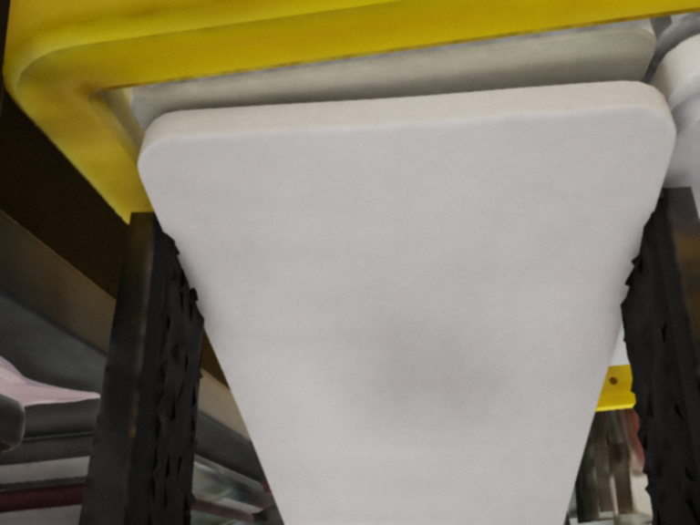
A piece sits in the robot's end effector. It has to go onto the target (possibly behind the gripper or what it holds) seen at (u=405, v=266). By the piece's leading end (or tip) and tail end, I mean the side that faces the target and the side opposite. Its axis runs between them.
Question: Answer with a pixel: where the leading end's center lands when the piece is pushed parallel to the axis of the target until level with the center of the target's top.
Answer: (400, 271)
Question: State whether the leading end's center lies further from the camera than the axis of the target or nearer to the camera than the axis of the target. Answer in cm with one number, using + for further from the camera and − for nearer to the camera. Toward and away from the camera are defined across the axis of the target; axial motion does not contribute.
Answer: 0.3
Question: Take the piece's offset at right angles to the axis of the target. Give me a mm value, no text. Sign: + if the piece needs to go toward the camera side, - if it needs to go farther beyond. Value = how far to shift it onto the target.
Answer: 3
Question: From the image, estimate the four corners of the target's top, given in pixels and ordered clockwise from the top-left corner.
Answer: (112, 93), (672, 22), (531, 340), (300, 363)
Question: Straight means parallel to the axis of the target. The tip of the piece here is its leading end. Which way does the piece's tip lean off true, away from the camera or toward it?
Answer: Away
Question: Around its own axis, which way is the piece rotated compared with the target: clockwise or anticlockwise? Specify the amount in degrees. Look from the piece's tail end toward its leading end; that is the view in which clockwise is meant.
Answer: clockwise, 1 degree
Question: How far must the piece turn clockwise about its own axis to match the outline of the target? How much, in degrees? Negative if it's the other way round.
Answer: -1
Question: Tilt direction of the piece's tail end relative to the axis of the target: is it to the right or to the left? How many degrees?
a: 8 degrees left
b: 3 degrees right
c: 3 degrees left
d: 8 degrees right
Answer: c
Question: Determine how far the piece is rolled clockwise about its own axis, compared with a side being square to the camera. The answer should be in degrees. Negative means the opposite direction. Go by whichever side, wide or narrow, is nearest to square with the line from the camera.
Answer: -1
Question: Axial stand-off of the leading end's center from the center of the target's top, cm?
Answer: 2.9 cm
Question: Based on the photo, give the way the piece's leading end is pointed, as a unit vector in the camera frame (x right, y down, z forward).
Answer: [0.02, -0.76, 0.65]
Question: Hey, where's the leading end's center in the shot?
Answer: (414, 396)
